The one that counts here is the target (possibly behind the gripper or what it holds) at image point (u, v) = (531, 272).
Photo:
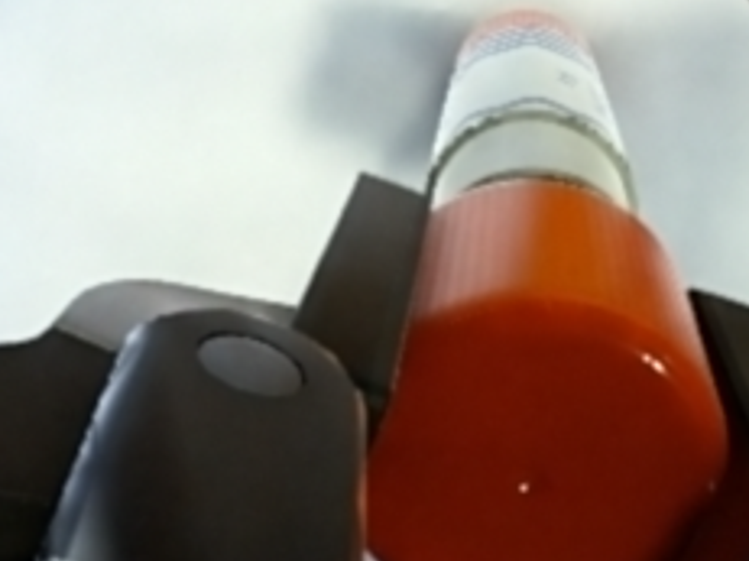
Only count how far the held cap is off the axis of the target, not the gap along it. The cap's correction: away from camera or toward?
Away from the camera.
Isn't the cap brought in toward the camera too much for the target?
Yes
